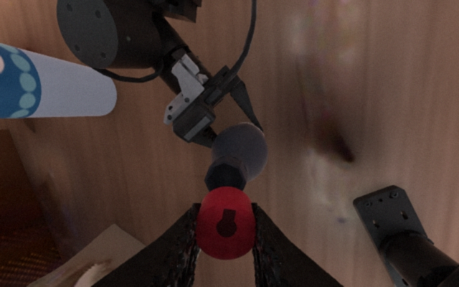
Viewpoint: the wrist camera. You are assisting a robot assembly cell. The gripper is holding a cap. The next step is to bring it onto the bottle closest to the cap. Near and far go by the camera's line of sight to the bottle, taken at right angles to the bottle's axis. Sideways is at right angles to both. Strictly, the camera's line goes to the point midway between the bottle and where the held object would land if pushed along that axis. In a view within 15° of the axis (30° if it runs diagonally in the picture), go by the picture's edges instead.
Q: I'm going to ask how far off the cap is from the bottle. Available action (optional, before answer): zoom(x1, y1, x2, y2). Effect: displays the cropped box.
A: zoom(170, 137, 320, 287)
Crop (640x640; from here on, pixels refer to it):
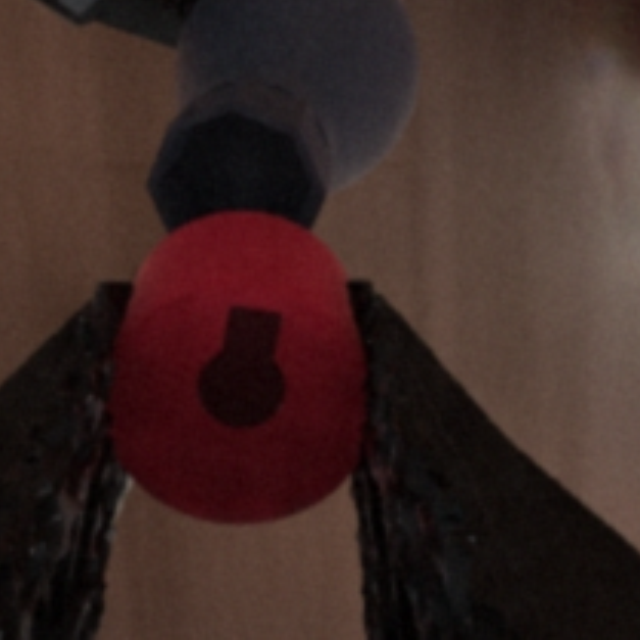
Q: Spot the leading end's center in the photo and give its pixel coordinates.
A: (242, 314)
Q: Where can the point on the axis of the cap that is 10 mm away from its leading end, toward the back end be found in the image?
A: (240, 361)
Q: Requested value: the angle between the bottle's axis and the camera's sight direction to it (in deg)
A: 25
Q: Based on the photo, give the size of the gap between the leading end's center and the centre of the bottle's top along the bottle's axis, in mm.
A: 4.6
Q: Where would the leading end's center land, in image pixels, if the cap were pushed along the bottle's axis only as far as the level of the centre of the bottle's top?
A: (248, 296)
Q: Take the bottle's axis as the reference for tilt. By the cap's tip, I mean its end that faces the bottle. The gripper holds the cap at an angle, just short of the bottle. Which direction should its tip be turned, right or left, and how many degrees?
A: Right, 9 degrees
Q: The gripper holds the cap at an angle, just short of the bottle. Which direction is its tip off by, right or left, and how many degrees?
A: Left, 9 degrees
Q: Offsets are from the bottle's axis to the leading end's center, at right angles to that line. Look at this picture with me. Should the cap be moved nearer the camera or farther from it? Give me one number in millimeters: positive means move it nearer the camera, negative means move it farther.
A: +14.6 mm
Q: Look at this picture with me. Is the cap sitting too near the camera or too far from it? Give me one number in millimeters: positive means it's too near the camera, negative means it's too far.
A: -14.6 mm
